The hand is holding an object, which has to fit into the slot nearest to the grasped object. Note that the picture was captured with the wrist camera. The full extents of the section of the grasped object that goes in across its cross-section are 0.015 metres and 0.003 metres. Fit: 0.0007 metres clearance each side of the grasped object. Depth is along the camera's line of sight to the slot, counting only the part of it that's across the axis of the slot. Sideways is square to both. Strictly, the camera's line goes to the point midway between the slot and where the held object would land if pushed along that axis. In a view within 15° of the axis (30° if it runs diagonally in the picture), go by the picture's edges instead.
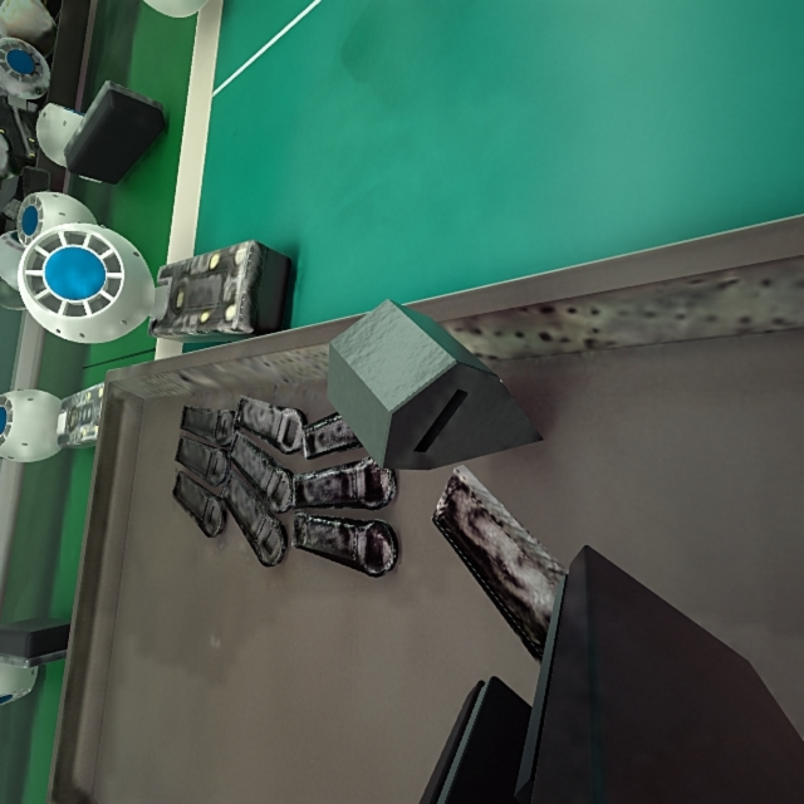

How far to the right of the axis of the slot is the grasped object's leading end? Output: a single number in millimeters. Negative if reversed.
-8.5
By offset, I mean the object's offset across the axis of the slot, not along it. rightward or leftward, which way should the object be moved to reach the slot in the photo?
rightward
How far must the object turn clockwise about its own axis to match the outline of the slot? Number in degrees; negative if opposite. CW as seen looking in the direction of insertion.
+22
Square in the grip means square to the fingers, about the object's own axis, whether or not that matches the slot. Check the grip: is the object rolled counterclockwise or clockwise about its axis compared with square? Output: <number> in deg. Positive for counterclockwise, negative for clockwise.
+24
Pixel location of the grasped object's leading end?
(446, 493)
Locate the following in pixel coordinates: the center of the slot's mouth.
(440, 422)
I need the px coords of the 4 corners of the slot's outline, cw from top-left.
(457, 389), (469, 392), (425, 452), (412, 451)
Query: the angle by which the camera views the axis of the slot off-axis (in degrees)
60°
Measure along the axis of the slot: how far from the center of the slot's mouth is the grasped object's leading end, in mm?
12.7 mm
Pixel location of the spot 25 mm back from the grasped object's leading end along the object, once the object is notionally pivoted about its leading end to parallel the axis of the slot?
(540, 604)
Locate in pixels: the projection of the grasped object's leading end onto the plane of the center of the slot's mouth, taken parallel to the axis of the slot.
(409, 448)
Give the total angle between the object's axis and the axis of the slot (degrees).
1°
